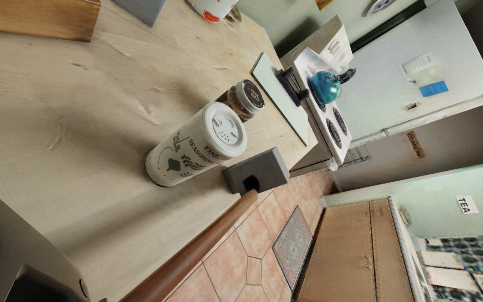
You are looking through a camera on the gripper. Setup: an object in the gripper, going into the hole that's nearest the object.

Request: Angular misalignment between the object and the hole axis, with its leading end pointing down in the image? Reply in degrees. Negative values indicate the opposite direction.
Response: -4
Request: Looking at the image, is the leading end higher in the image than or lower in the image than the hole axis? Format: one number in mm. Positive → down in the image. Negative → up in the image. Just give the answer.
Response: 11.1
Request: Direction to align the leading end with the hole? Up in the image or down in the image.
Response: Up
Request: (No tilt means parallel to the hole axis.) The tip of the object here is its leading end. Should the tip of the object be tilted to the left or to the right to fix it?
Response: The tip should be tilted to the left.
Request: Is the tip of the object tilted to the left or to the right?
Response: The tip is tilted to the right.
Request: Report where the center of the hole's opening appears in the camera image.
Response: [251, 184]
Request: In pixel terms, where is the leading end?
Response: [253, 193]
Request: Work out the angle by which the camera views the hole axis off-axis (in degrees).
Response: 25°
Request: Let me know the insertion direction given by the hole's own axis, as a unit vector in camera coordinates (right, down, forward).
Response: [0.32, -0.16, 0.93]
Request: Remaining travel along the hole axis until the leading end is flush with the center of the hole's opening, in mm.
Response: Hard to tell at this size: probably 0 to 21 mm. A closer look would help.
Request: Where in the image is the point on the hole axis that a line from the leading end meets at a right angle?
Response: [250, 184]
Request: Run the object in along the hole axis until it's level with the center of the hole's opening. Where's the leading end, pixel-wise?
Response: [253, 193]
